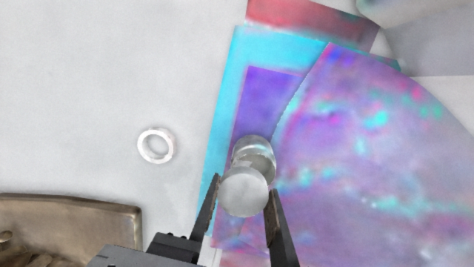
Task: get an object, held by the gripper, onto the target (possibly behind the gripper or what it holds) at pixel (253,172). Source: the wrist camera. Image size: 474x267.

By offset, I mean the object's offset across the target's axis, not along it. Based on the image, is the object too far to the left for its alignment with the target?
Yes

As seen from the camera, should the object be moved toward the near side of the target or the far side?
near

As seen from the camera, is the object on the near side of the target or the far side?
far

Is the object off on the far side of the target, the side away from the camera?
Yes
